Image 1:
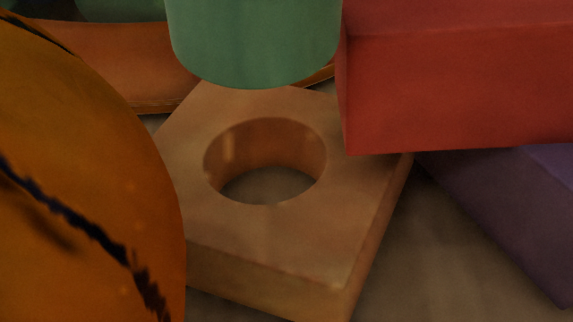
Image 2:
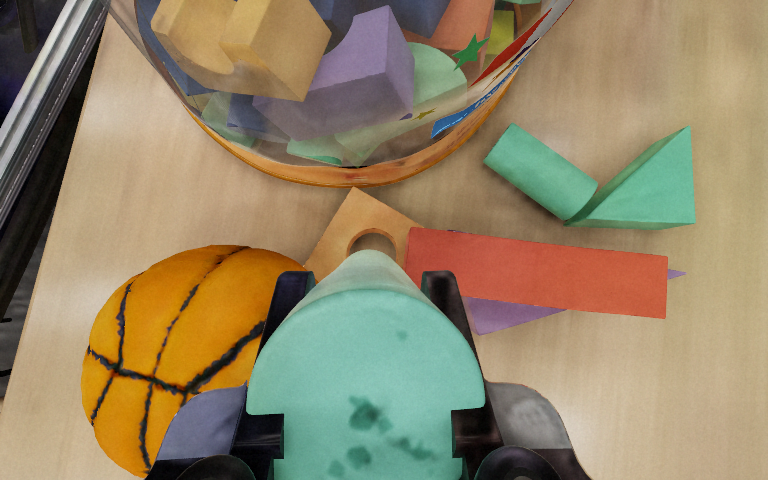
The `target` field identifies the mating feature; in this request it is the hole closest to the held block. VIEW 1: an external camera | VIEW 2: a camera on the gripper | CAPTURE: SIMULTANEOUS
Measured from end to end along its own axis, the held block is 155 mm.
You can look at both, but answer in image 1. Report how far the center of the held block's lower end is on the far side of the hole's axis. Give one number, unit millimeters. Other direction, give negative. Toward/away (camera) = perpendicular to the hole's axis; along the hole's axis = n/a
-19
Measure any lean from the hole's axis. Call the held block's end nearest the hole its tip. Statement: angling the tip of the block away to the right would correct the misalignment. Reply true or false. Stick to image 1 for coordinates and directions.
true
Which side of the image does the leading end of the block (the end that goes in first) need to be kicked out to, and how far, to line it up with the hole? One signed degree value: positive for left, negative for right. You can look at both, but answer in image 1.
-2°
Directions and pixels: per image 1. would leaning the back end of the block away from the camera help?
yes
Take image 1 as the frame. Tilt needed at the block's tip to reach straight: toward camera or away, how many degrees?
Toward, 7°
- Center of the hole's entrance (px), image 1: (266, 157)
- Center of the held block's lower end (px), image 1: (255, 36)
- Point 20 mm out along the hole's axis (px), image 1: (260, 103)
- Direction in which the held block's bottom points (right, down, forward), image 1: [0.01, 0.67, 0.74]
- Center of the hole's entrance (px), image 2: (372, 255)
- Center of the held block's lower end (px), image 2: (369, 281)
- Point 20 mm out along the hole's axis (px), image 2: (371, 253)
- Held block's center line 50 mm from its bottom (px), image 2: (368, 295)
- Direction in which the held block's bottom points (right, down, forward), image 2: [-0.04, -0.01, 1.00]
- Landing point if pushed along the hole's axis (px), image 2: (371, 281)
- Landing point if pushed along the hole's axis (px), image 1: (272, 201)
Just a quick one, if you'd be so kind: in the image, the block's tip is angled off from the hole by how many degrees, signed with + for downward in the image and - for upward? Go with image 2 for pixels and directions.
-7°
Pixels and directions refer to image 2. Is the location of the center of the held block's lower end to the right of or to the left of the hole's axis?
Left
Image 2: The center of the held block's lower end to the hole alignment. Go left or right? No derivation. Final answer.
Right
